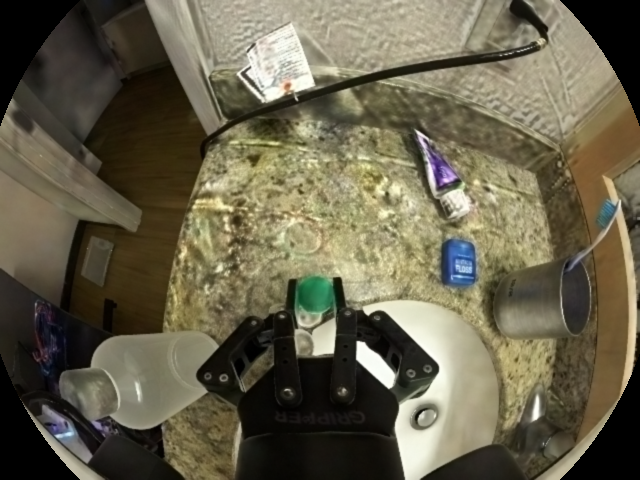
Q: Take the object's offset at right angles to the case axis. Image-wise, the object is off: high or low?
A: High
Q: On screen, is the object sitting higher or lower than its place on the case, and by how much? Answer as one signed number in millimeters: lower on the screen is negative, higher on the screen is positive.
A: +15.2 mm
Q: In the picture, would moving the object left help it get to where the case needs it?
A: Yes
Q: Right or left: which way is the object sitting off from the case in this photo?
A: right
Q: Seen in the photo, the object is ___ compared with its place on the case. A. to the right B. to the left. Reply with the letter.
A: A
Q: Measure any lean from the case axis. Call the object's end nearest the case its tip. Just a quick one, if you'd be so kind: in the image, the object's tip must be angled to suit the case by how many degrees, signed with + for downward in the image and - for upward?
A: -8°
